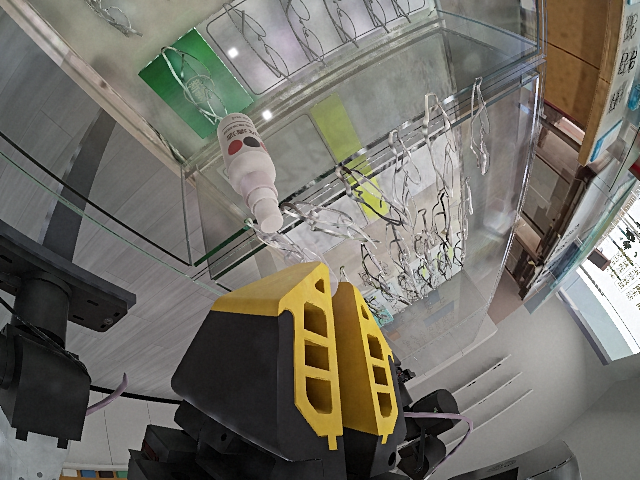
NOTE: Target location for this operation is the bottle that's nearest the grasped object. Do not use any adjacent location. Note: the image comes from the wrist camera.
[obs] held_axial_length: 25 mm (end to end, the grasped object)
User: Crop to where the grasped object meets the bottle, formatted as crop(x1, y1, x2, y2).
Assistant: crop(230, 190, 340, 300)
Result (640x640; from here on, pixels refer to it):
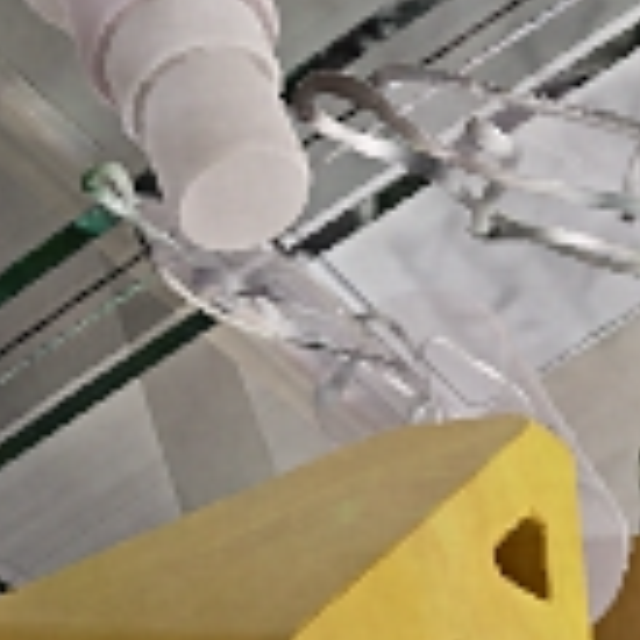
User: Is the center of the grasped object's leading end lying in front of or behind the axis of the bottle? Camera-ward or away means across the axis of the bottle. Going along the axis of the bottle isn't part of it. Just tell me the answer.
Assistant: behind
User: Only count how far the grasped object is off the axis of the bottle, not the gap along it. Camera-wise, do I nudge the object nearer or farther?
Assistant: nearer
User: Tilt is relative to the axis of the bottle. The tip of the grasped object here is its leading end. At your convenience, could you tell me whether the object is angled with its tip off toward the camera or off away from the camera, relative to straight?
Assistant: Away
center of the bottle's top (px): (244, 202)
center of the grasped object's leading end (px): (412, 376)
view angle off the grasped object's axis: 42°
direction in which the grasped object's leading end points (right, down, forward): [-0.37, -0.54, 0.75]
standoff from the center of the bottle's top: 23 mm
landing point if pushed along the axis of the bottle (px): (324, 184)
